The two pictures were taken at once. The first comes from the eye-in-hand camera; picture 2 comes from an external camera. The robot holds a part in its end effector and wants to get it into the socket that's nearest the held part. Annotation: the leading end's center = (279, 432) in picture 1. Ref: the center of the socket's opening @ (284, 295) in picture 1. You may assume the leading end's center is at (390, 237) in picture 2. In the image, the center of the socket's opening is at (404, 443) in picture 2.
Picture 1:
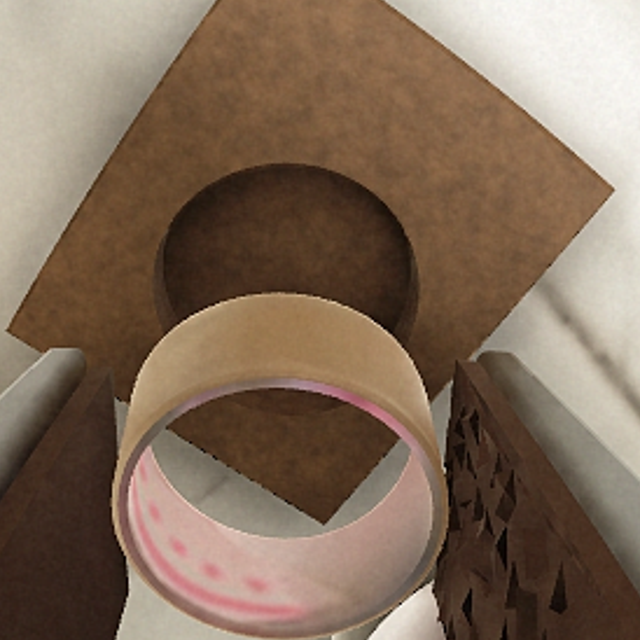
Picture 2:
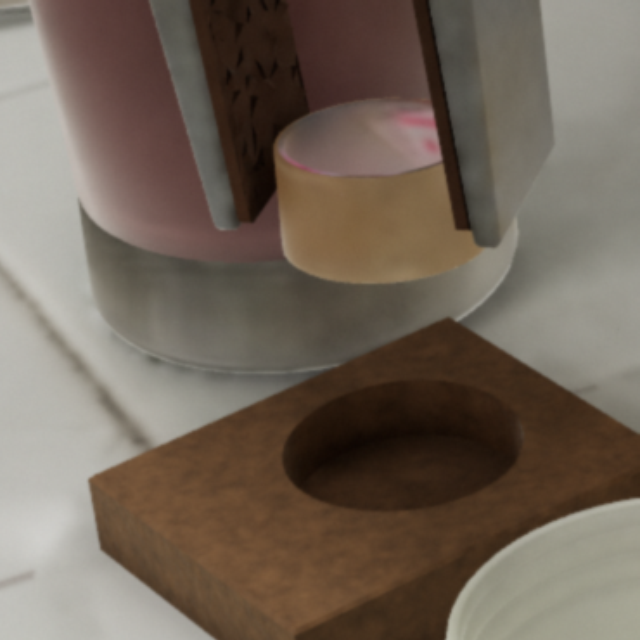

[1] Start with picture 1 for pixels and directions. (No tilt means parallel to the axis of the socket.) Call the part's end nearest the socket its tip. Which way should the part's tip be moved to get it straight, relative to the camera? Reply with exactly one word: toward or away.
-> away

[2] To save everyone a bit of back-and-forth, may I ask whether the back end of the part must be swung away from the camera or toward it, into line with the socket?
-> Toward

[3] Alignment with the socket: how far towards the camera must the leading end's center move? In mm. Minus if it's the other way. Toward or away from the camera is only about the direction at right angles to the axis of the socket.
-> 4.3

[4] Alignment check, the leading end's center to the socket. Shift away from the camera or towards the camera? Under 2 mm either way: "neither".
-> towards
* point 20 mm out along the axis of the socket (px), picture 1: (282, 348)
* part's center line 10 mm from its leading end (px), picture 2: (384, 175)
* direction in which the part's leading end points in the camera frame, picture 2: [0.13, 0.89, 0.43]
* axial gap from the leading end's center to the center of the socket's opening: 33.4 mm
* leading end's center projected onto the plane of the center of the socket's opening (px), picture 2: (416, 428)
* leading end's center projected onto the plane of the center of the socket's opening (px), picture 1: (283, 325)
